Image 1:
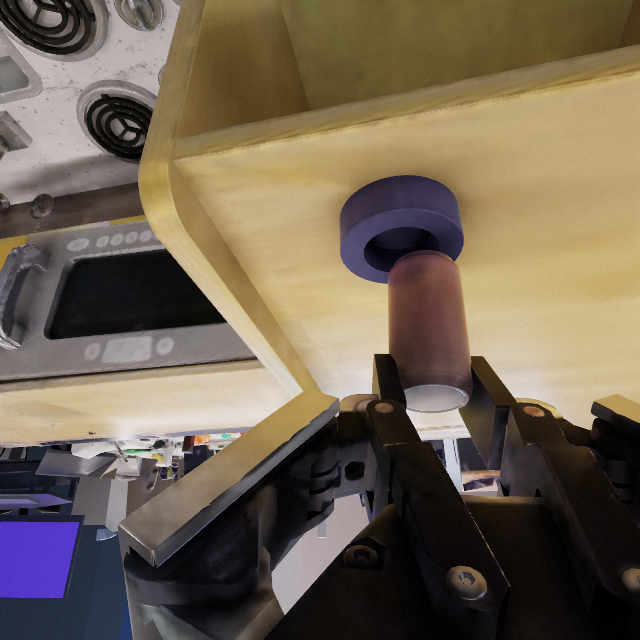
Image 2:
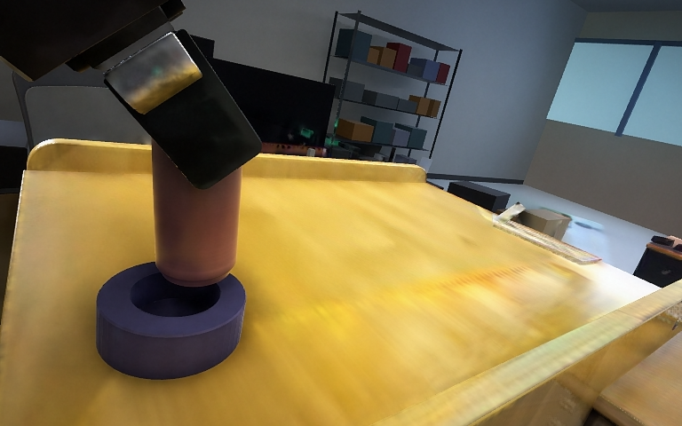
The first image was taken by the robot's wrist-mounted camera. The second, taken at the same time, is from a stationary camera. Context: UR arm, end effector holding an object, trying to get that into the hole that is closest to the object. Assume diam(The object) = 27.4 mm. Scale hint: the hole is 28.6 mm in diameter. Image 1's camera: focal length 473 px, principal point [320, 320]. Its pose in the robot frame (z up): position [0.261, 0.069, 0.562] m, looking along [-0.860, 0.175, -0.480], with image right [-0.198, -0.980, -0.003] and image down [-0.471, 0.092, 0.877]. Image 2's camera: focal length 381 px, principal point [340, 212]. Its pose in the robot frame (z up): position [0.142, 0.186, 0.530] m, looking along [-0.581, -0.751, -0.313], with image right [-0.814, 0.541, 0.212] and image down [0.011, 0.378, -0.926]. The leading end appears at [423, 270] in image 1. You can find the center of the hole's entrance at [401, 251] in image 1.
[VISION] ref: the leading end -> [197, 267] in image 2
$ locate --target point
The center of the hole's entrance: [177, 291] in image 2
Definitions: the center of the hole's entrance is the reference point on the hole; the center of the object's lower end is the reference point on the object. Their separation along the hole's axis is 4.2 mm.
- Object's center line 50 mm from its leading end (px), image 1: [430, 388]
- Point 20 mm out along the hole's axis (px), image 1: [405, 296]
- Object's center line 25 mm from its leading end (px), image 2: [198, 205]
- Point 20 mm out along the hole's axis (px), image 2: [181, 238]
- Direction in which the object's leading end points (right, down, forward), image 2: [-0.17, 0.90, 0.40]
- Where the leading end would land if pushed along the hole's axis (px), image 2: [196, 277]
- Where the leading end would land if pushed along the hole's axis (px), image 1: [422, 261]

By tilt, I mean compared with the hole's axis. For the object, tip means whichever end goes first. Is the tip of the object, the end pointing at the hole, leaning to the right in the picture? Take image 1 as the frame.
Yes

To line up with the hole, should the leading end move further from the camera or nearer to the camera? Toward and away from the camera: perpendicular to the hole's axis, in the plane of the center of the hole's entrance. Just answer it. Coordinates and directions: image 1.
Nearer

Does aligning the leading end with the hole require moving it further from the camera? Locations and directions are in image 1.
No

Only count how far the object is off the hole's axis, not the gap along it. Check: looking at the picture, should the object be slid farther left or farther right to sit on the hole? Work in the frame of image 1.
Farther left

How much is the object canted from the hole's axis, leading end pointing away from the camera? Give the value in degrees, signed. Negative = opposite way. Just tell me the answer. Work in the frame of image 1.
5

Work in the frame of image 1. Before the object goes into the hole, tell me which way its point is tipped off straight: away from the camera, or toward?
Away

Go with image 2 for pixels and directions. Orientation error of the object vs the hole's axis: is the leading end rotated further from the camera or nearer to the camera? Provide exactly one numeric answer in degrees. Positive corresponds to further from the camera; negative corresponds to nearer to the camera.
4

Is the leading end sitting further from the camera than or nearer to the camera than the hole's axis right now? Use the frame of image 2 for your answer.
Further

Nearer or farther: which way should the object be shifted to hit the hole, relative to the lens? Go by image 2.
Nearer
